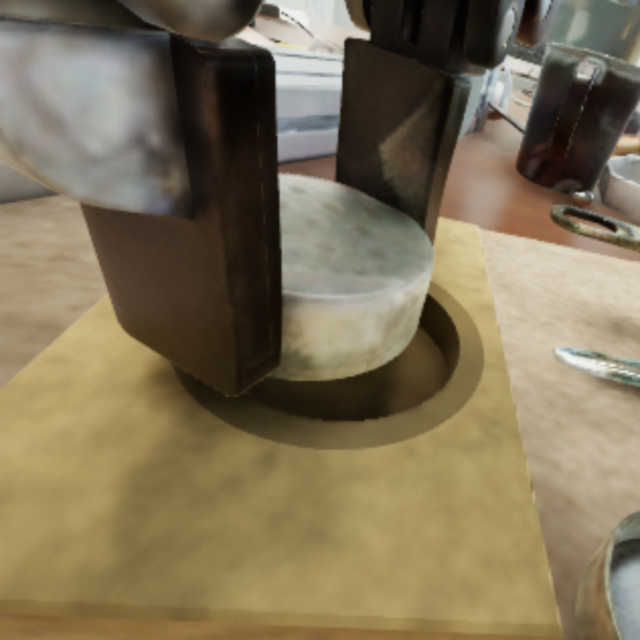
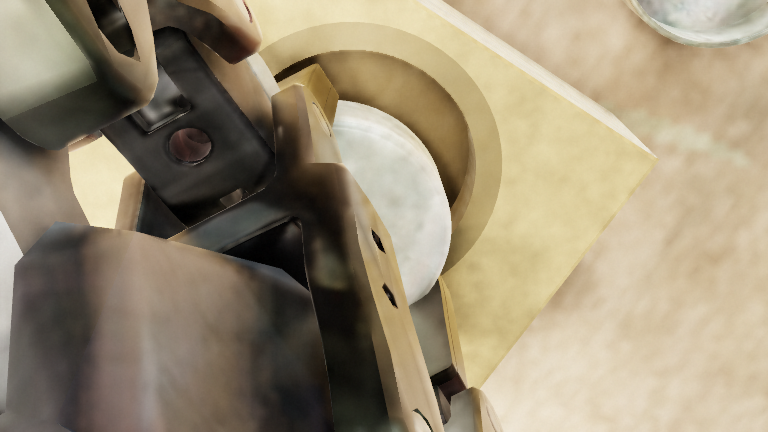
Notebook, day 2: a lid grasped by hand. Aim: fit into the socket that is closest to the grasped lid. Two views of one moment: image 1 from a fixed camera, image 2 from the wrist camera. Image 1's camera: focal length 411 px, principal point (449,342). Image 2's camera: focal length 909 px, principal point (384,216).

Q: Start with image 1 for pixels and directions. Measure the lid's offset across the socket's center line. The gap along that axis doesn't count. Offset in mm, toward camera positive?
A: -1.3 mm
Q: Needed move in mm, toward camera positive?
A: 1.3 mm
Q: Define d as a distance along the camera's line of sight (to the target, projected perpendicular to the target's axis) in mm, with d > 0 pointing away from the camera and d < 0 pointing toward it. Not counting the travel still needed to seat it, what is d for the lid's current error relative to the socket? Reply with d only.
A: 1.3
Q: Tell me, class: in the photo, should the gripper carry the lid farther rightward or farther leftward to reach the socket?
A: It should carry it farther rightward.
